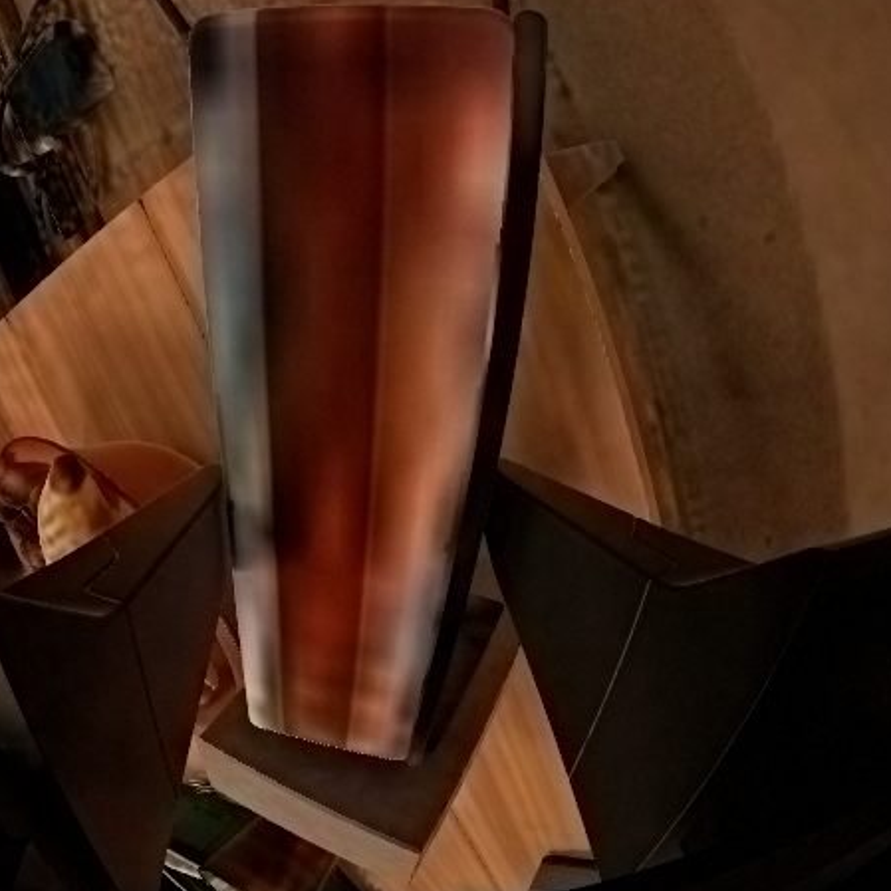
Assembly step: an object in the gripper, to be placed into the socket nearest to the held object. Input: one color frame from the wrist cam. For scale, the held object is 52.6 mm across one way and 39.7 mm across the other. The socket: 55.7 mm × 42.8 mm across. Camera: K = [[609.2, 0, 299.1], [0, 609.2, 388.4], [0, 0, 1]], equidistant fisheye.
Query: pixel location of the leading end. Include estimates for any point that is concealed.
(362,662)

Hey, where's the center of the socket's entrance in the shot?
(401,645)

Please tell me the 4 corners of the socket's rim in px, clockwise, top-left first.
(377,560), (506,603), (432,754), (280,687)

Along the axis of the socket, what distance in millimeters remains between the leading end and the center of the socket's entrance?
8 mm

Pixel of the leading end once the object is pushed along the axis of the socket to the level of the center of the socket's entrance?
(361,680)

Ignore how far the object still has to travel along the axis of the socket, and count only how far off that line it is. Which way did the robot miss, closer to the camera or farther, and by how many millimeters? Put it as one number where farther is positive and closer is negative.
-13 mm

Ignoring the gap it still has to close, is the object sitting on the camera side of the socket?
Yes

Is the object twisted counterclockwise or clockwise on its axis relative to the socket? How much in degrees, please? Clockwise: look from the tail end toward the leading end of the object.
14° counterclockwise

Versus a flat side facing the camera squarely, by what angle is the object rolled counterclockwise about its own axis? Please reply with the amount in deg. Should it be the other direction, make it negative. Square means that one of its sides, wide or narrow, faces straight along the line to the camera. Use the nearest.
-9

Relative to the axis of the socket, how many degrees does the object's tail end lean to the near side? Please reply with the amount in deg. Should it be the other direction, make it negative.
1

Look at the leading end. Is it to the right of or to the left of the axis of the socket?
left

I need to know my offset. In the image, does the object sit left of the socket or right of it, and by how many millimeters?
Left of it, 10 mm

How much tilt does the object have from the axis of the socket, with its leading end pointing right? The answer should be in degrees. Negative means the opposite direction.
-2

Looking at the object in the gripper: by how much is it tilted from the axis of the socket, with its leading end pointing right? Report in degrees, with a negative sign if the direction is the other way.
-2
